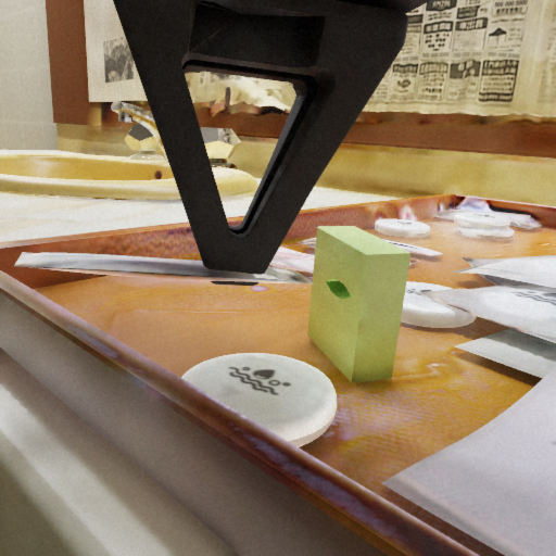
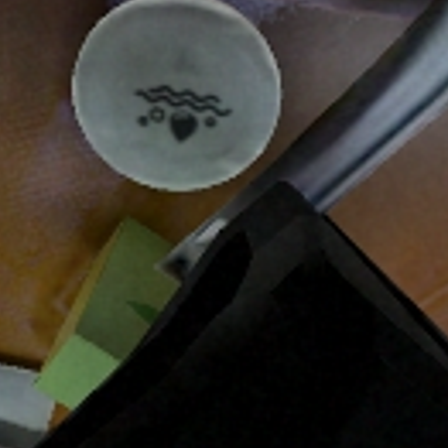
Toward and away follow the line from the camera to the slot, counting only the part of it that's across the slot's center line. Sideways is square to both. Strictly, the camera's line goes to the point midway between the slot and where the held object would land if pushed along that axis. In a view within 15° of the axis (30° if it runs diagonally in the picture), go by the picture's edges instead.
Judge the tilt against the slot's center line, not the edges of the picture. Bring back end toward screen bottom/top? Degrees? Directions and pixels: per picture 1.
Toward screen bottom, 6.2°
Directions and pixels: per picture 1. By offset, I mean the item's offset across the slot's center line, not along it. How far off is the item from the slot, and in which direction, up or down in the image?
4 mm up
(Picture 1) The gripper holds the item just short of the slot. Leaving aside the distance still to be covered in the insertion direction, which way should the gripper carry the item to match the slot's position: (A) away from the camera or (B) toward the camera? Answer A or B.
A
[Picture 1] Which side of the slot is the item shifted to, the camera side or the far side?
The camera side, 3 mm.
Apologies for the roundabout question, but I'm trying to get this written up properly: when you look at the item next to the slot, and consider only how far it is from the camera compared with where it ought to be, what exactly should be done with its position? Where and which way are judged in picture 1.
Move it farther from the camera
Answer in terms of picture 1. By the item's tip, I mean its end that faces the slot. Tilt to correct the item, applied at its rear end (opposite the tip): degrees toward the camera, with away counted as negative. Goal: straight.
4.4°
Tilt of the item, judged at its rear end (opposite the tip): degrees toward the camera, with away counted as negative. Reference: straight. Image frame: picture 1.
-4.4°
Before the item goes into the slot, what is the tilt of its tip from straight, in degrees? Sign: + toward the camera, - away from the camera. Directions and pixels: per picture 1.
+4.4°
